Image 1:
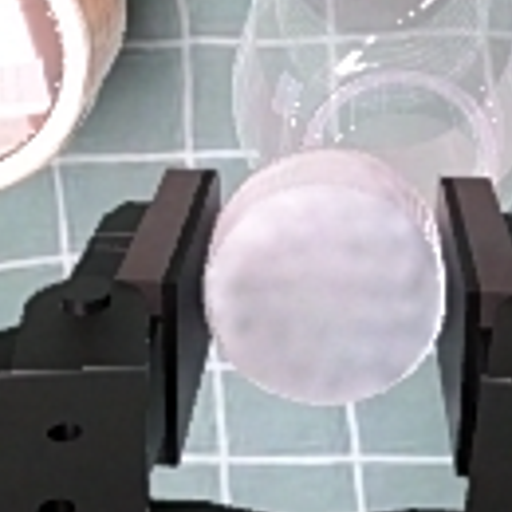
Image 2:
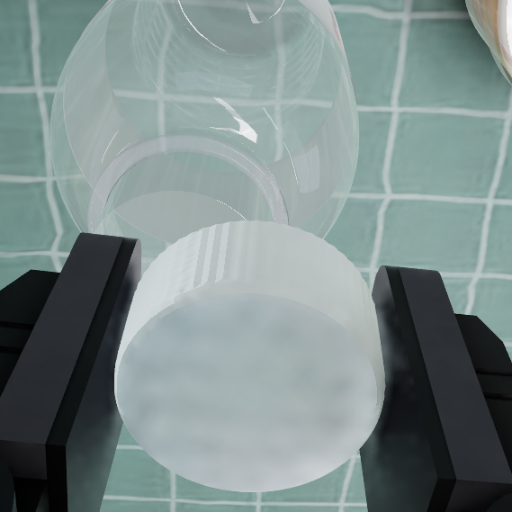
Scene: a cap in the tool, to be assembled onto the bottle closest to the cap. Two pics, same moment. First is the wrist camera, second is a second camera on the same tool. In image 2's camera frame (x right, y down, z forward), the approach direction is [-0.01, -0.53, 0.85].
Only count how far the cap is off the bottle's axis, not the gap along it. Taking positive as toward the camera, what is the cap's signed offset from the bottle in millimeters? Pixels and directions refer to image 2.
+2.6 mm
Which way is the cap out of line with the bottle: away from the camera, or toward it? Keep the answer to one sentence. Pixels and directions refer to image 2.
It is out of line toward the camera.
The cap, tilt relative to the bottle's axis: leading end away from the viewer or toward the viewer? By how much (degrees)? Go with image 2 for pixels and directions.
0 degrees
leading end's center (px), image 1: (325, 252)
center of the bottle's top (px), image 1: (402, 198)
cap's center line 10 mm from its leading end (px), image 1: (324, 287)
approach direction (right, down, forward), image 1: [0.03, -0.26, 0.97]
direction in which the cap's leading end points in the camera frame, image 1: [0.02, -0.26, 0.97]
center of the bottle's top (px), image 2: (179, 275)
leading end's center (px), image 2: (253, 328)
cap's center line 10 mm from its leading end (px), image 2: (250, 379)
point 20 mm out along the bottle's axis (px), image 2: (160, 363)
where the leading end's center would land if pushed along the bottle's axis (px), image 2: (256, 269)
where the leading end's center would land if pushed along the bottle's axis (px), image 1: (327, 210)
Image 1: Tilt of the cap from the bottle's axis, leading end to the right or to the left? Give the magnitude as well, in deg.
0 degrees
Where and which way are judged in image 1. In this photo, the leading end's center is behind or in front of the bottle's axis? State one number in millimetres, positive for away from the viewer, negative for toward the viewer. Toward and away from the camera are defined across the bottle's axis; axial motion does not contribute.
1.7
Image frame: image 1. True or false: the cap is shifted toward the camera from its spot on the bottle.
False
